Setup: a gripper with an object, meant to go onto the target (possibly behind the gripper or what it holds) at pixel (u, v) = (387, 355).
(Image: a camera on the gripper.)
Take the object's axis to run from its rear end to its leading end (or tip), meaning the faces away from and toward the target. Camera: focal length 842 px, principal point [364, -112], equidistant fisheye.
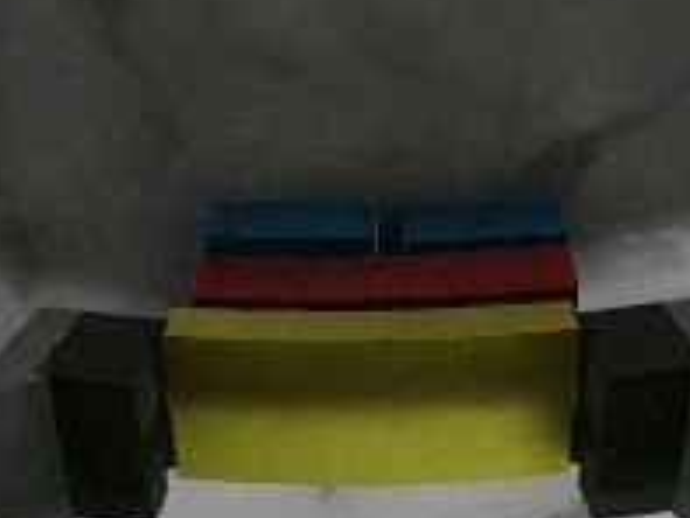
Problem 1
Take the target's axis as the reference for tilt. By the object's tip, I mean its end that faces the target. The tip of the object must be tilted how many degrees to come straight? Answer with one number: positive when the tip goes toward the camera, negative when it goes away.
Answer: +19°
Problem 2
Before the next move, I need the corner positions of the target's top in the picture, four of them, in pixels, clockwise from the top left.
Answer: [186, 295], [584, 284], [566, 393], [212, 403]
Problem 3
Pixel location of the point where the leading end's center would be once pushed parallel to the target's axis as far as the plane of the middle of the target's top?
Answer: [372, 352]
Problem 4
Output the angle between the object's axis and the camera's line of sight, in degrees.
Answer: 32
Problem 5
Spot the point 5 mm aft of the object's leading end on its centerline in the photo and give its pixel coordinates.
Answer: [372, 408]
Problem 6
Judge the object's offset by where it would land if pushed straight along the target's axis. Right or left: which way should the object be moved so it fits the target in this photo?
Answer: right
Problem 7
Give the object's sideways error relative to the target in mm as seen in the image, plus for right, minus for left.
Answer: -2 mm
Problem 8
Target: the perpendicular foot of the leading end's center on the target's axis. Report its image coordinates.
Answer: [388, 387]
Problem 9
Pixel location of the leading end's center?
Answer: [372, 384]
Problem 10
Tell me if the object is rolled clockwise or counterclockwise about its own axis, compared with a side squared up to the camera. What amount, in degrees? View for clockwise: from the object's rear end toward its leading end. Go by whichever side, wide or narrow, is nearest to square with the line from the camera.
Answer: 1° counterclockwise
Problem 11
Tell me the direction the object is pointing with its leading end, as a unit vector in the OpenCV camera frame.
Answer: [0.01, 0.03, 1.00]
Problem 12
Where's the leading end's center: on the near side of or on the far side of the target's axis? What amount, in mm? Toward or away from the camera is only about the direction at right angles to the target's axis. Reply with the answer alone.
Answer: 1 mm to the near side
